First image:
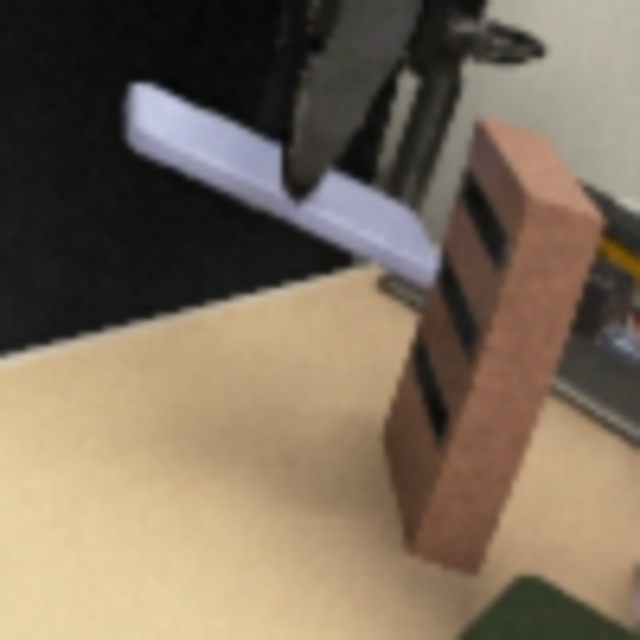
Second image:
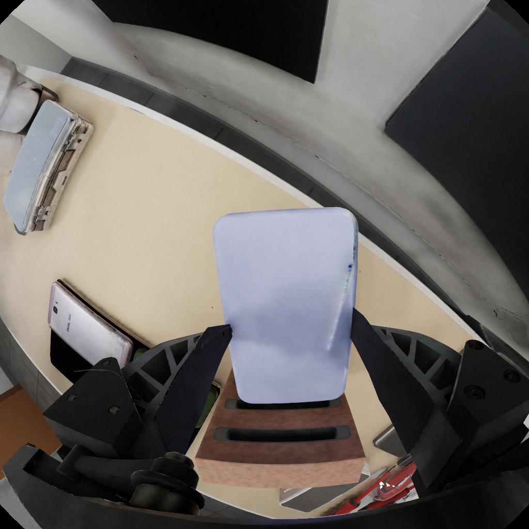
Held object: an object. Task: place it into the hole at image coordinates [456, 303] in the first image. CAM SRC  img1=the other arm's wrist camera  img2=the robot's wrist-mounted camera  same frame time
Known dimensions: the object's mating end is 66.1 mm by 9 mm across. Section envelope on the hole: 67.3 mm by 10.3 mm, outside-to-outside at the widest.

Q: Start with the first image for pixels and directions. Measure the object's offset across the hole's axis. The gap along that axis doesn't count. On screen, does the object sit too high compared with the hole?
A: Yes
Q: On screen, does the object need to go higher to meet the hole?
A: No
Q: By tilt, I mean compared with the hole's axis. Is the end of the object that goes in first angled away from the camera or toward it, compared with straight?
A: away
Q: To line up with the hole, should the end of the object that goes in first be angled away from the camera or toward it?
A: toward
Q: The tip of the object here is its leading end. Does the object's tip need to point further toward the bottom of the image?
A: No
